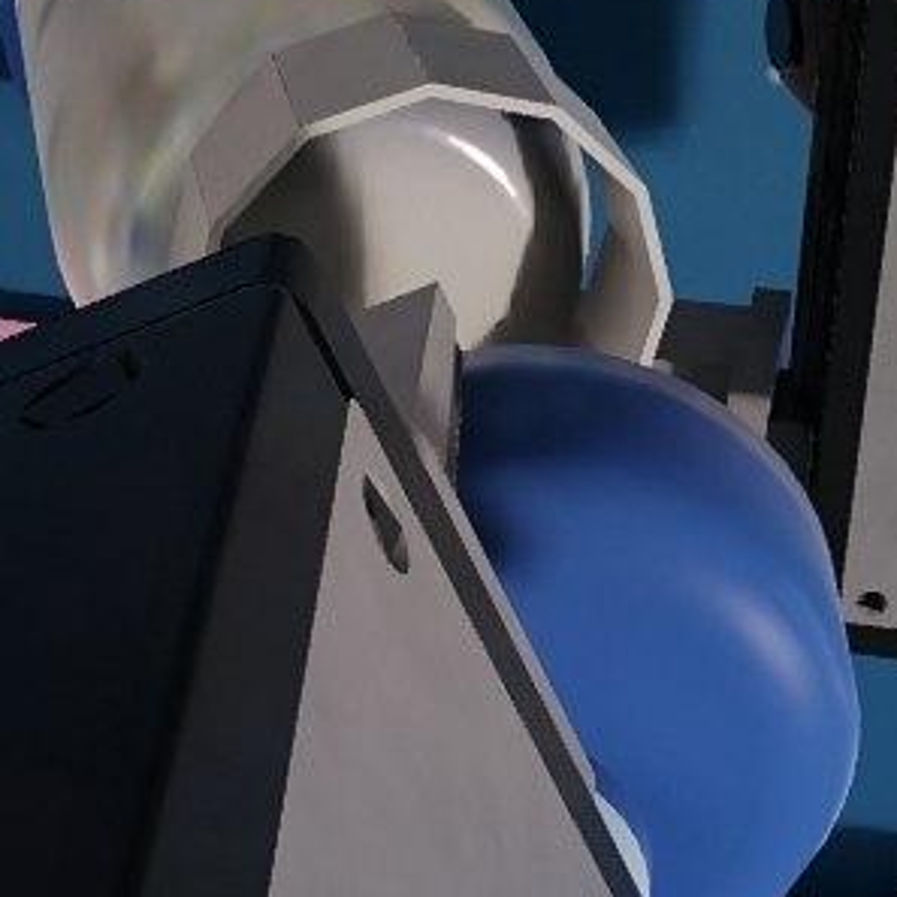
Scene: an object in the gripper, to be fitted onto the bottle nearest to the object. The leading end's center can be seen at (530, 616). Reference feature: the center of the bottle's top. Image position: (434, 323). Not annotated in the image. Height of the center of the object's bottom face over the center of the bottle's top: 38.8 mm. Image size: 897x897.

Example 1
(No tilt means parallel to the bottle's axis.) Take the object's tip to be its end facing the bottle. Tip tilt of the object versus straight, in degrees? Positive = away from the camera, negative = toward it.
+6°

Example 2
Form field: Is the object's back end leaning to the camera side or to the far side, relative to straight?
The back end leans 6° to the camera side.

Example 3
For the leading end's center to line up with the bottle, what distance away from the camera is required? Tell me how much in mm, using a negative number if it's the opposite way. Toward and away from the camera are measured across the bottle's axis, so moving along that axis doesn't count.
-12.8

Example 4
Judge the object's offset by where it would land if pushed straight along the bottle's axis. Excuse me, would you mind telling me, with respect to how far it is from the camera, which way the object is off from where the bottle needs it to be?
Too far from the camera

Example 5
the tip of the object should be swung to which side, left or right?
left
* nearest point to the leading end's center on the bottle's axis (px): (514, 506)
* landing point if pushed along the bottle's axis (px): (451, 424)
